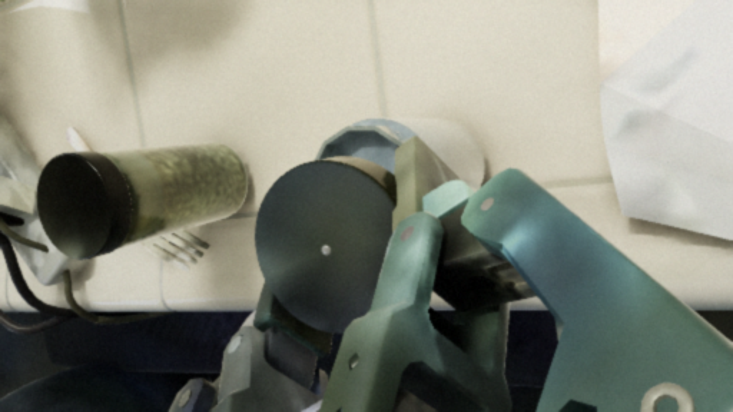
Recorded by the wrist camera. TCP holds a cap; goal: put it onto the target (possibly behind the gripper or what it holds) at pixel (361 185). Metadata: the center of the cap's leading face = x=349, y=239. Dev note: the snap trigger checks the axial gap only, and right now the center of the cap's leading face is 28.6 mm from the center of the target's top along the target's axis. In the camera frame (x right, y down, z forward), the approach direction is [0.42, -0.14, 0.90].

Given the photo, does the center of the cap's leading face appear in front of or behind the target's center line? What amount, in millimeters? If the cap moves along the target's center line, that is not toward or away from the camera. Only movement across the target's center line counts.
in front, 5.5 mm

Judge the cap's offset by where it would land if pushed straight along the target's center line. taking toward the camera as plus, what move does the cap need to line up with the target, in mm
-5.5 mm

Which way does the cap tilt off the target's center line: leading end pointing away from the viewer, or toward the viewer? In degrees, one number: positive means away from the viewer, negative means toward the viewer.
-1

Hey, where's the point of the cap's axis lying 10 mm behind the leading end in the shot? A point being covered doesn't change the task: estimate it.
x=331, y=248

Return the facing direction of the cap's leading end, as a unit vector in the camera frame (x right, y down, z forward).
[0.42, -0.17, 0.89]

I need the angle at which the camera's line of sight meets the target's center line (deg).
26°

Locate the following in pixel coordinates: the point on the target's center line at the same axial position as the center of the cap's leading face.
x=316, y=196

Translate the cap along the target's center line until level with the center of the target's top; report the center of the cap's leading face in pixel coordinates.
x=389, y=221

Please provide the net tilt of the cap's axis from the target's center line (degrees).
2°
